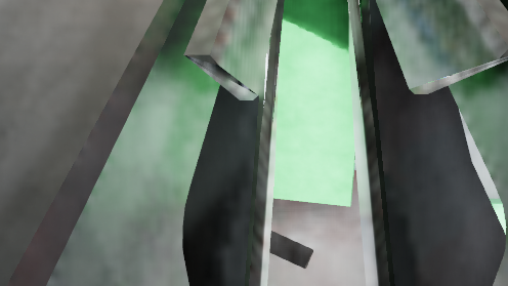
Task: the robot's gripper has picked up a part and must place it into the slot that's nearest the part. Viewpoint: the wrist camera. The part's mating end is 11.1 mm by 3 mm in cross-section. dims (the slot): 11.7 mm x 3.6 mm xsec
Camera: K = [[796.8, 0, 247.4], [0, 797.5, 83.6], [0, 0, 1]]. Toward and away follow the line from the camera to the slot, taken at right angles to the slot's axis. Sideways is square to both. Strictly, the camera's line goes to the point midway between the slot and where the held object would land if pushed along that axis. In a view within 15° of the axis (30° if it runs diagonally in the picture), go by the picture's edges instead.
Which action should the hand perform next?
Swing the part's back end 13° to the right, pivoting on its leading end. Turn it 13° clockwise, as seen from its back end. Move the part 3 mm to the left and 3 mm nearer to the camera. Then slide it straight in.

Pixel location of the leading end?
[312, 194]

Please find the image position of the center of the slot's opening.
[273, 242]

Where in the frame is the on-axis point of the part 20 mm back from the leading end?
[315, 91]

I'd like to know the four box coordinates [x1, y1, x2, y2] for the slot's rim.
[231, 216, 314, 269]

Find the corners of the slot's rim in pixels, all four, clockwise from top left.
[241, 216], [314, 249], [306, 269], [231, 235]

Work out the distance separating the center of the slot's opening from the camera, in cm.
11.8 cm

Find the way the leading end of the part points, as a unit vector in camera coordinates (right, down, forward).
[0.04, 0.73, 0.69]

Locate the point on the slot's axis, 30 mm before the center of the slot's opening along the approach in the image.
[324, 107]

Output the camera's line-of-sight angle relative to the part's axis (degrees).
39

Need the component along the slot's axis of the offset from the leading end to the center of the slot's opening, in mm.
10

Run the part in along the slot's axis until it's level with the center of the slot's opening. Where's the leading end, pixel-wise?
[296, 232]

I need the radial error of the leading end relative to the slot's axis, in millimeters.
4
